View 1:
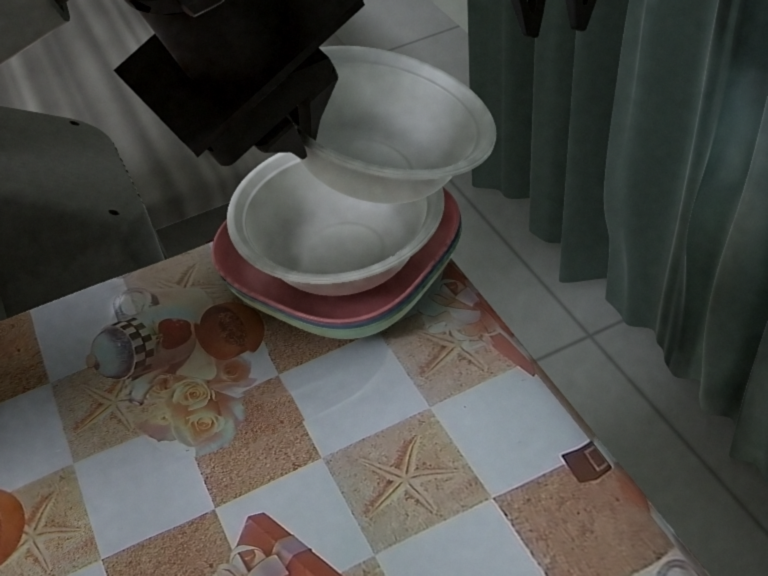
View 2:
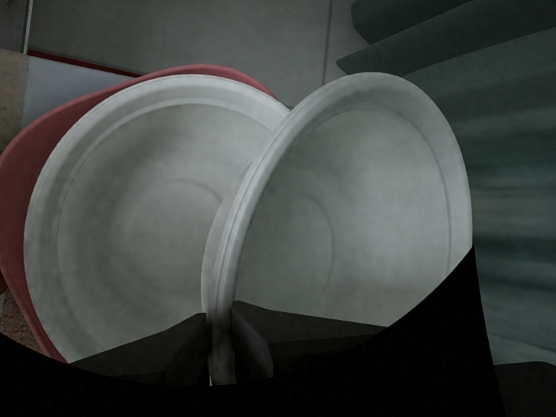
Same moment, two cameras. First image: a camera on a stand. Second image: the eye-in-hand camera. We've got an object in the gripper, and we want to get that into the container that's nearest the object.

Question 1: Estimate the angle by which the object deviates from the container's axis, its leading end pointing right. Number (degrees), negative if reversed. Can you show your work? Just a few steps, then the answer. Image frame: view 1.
Leading end at (367, 164)
30 mm back along its center line: (378, 123)
If it were straight, that would be at (362, 124)
The difference has a component of 15.9 px right
At about 1.68 px/mm, that's 15.9 / 1.68 = 9.5 mm
Its rear end leans asin(9.5 / 30) = 18° that way, so its leading end points left
So: -18
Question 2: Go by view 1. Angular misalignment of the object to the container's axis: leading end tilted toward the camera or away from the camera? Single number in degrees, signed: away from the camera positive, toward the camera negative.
-2
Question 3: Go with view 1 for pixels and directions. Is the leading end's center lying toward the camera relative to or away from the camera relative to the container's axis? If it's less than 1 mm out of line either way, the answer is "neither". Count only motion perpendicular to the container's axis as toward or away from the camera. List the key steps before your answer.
View 1: leading end at (367, 164), container at (334, 201)
View 2: leading end at (286, 258), container at (211, 242)
Let g be the gap along the axis, d the offset away from view 1's camera, and s the offset to the right in view 1
s ≈ 23.5 mm
In view 1 it looks 19.1 mm out along the axis: 0.76 g + 0.64 d - 0.02 s = 19.1
In view 2 it looks -0.1 mm across the axis (down is positive): -0.98 d + 0.21 s = -0.1
Solving: g = 21.4 mm, d = 5.1 mm
So: away
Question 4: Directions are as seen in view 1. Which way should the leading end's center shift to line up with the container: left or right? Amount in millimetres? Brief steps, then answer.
Leading end at (367, 164), container at (334, 201)
Gap along the axis ≈ 21.1 mm
Pushed straight in, it lands at (370, 190)
Its miss has a component of 37.3 px right
Scale that way ≈ 1.58 px/mm
Offset = 37.3 / 1.58 = 23.6 mm
So: left, 23.6 mm
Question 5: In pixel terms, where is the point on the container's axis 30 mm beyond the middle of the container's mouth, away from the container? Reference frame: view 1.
(328, 163)
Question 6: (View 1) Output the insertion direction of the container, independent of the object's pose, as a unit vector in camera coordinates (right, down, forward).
[0.09, 0.69, 0.72]
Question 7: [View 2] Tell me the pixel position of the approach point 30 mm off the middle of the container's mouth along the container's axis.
(240, 249)
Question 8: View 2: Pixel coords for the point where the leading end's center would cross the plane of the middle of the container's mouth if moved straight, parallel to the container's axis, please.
(263, 253)
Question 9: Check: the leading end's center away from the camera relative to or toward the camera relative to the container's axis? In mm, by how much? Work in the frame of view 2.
away, 24.1 mm
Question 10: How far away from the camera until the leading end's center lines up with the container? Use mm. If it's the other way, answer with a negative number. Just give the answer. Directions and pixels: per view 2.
-24.1
